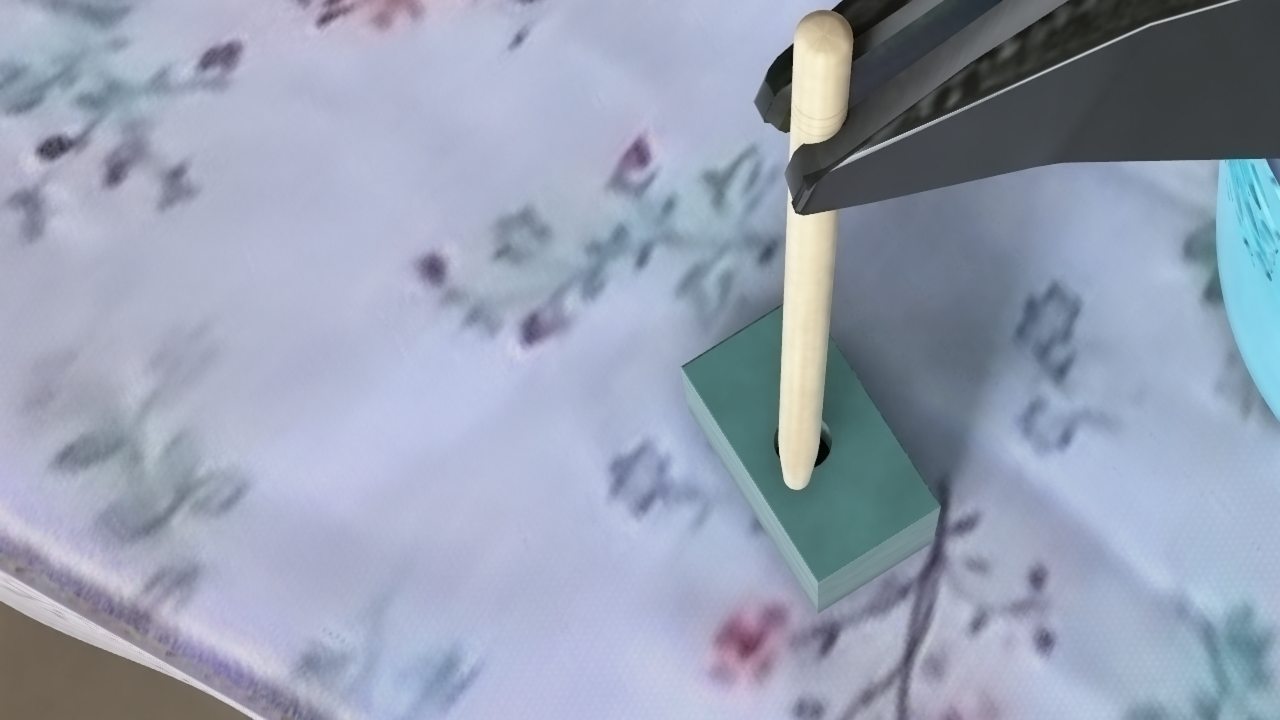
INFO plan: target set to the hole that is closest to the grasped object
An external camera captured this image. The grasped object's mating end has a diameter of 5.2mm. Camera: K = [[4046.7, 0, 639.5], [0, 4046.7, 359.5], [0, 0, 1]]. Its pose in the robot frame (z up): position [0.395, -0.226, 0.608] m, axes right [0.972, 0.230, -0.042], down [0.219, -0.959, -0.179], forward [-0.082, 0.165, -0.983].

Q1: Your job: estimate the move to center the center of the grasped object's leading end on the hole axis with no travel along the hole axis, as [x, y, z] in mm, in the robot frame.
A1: [-0.6, 6.3, 0.0]

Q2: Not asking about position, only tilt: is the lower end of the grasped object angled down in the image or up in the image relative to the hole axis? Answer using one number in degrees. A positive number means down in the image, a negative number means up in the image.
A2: 4.1

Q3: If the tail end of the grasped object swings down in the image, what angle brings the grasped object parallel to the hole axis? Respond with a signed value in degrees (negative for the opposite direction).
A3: 4.1

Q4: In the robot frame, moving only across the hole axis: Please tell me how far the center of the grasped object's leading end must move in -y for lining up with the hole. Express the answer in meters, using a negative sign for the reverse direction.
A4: -0.006

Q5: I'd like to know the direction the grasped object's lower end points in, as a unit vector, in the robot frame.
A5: [0.00, -0.07, -1.00]

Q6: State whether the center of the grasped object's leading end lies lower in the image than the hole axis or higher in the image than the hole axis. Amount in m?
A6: Lower, 0.006 m

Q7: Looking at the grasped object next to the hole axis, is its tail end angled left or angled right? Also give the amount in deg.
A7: Right, 1.0°

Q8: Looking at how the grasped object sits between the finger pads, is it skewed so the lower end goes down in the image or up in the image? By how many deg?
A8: Up, 0.1°

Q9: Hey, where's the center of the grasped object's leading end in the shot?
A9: (796, 478)

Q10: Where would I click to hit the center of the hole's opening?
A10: (802, 441)

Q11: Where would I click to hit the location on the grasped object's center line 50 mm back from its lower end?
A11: (801, 392)

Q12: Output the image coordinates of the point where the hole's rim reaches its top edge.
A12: (802, 412)

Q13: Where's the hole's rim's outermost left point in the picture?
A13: (773, 441)

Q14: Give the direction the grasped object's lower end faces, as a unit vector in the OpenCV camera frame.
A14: [0.02, 0.25, 0.97]

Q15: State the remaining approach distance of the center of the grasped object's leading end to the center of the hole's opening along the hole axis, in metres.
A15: Unclear when looking along the axis: about 0.000 to 0.041 m. A side view would help.

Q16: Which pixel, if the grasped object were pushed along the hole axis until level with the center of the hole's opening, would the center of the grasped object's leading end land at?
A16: (796, 484)

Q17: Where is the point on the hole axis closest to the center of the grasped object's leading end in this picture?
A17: (802, 434)

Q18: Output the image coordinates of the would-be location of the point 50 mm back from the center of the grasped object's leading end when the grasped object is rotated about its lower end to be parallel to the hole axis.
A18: (795, 419)
